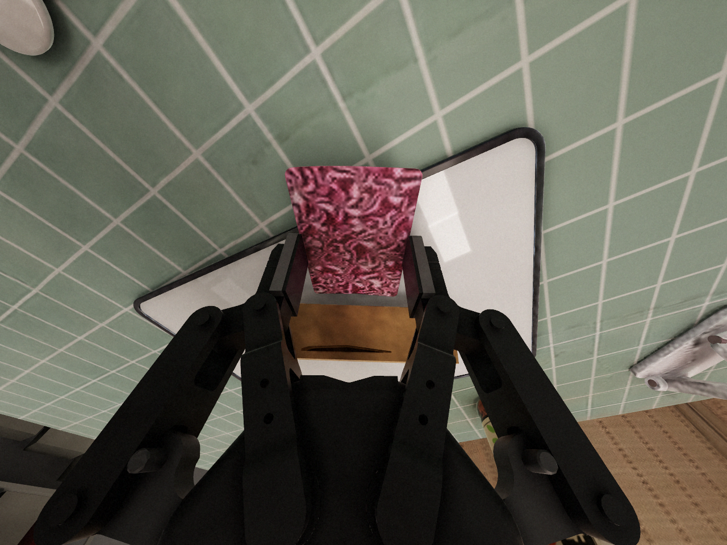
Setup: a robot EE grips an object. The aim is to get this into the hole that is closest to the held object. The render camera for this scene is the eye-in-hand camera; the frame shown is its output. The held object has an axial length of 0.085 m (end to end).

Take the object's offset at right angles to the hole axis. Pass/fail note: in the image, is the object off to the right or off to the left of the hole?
Off to the right
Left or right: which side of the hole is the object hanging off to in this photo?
right
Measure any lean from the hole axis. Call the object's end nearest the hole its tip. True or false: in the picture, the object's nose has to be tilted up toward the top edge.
True
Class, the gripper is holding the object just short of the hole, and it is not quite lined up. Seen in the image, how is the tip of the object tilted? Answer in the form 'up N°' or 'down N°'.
down 18.3°
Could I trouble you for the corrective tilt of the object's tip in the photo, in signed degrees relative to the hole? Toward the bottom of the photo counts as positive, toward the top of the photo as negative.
-18.3°
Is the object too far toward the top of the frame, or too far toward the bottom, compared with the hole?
Too far toward the top
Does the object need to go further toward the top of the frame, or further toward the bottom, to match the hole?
Further toward the bottom
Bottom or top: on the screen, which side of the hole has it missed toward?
top
